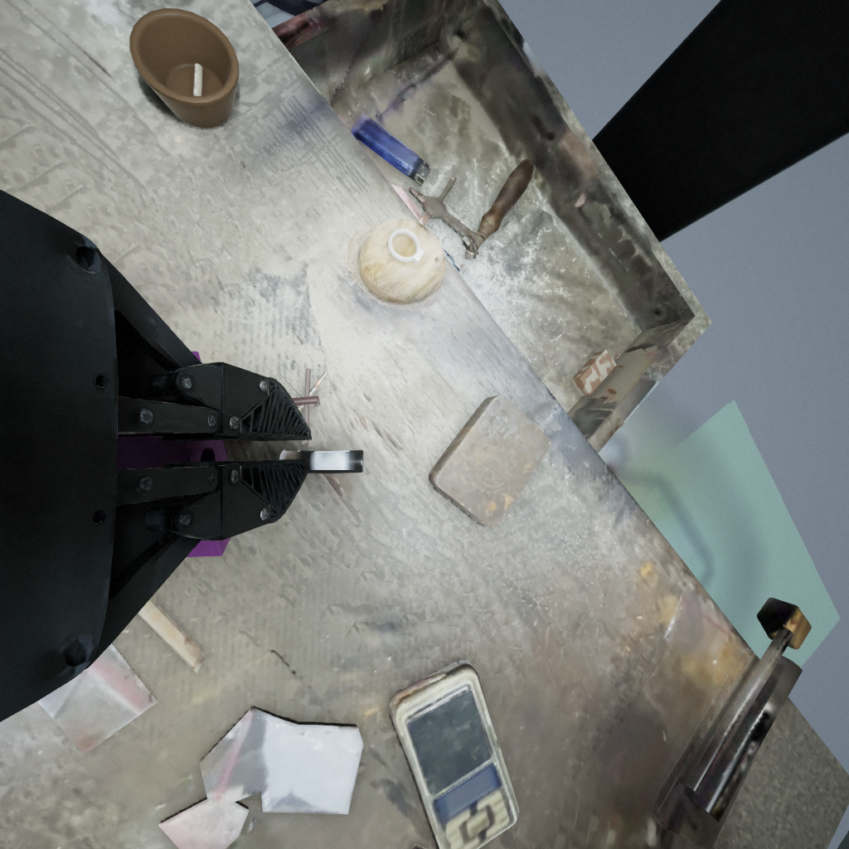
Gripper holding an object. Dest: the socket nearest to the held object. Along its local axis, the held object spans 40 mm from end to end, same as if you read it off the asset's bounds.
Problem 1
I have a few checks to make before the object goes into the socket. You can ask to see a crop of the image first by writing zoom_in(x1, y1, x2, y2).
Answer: zoom_in(160, 350, 390, 580)
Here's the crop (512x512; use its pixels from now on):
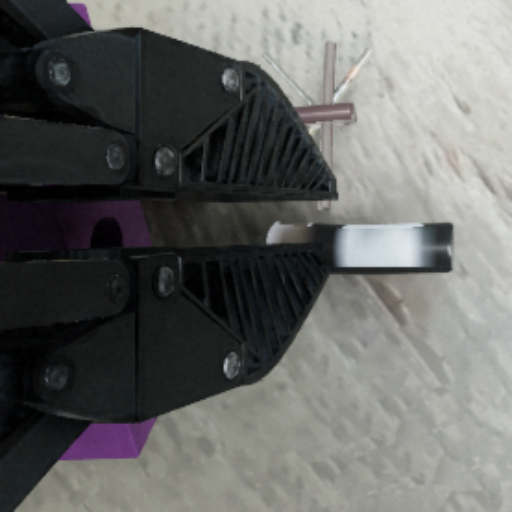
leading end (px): [271, 246]
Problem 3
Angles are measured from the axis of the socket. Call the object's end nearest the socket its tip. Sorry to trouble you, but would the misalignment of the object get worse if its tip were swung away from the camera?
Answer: Yes
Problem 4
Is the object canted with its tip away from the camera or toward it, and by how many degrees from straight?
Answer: Tip away from the camera, 3°
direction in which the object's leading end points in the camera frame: [-1.00, -0.01, -0.03]
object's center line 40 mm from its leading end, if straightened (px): [453, 245]
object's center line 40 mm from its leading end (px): [452, 247]
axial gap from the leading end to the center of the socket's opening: 32.3 mm
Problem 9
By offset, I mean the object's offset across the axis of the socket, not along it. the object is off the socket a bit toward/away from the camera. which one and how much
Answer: away, 6.0 mm
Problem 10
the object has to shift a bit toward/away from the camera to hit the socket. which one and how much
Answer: toward, 6.0 mm
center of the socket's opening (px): [107, 247]
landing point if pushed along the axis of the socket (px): [120, 248]
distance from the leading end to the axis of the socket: 6.0 mm
